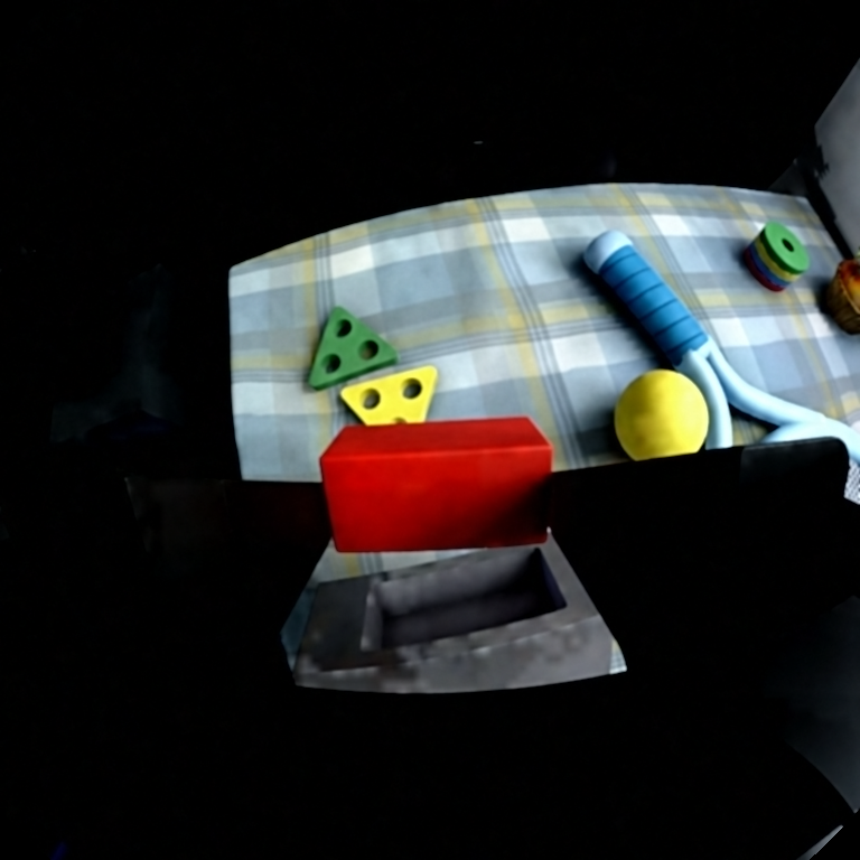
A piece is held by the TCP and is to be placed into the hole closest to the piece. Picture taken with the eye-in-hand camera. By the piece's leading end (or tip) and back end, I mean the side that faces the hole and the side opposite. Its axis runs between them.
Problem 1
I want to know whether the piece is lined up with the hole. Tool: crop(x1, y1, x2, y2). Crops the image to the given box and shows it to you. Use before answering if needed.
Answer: crop(250, 430, 610, 790)
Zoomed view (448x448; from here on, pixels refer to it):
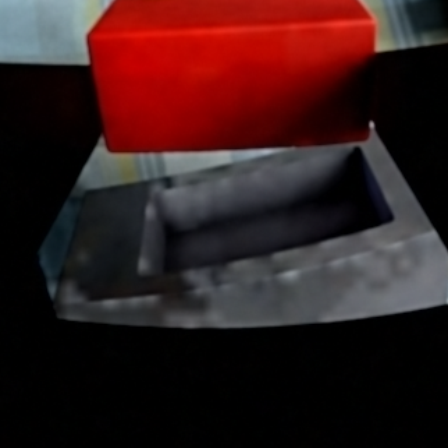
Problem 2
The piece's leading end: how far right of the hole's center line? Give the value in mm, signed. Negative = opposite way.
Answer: 0.9
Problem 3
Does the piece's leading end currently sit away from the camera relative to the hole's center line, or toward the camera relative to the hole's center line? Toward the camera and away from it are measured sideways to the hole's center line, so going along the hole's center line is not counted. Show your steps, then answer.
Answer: Leading end at (237, 119), hole at (258, 209)
Gap along the axis ≈ 26.8 mm
Pushed straight in, it lands at (259, 199)
Its miss has a component of 9.5 px away from the camera
Scale that way ≈ 2.41 px/mm
Offset = 9.5 / 2.41 = 3.9 mm
So: Away
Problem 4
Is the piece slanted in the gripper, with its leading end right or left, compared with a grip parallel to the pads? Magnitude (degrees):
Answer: 0°
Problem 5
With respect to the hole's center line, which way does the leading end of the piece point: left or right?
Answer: Left
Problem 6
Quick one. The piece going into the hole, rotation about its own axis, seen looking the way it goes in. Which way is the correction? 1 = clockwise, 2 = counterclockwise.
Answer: 2
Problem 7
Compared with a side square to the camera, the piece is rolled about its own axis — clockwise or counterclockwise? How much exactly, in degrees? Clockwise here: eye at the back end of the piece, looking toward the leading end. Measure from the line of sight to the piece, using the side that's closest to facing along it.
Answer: Clockwise, 1°
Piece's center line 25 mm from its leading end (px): (231, 23)
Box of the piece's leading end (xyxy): [105, 85, 370, 155]
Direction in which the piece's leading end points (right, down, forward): [0.06, 0.95, 0.29]
